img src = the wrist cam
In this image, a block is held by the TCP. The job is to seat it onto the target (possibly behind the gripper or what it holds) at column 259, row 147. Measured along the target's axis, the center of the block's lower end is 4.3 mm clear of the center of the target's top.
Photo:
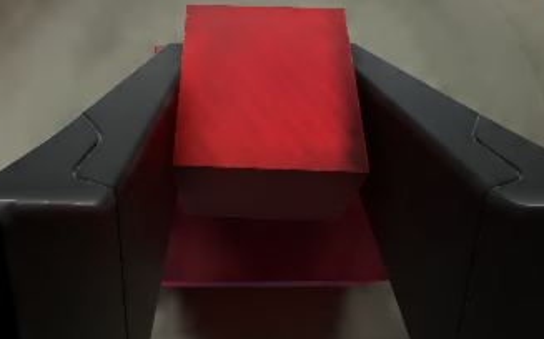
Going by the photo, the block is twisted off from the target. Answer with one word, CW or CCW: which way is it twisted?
CW
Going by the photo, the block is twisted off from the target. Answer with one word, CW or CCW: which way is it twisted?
CW
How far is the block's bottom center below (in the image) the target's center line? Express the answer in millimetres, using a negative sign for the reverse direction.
0.3
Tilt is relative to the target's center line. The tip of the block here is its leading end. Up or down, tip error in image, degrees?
Down 7°
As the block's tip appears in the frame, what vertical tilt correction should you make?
Tip tilted up
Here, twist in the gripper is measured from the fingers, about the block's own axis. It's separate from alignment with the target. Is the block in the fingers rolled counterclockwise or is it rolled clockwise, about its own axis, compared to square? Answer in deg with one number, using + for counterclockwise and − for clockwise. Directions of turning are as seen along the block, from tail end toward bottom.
-2
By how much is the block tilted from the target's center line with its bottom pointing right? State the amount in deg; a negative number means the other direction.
-1
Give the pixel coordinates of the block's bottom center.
[258, 143]
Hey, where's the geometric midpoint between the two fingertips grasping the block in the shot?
[250, 67]
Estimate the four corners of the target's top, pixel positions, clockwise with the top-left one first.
[154, 42], [354, 39], [395, 281], [138, 283]
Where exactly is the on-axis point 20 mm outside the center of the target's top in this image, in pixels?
[263, 121]
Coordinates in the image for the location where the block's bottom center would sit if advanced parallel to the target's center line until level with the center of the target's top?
[257, 148]
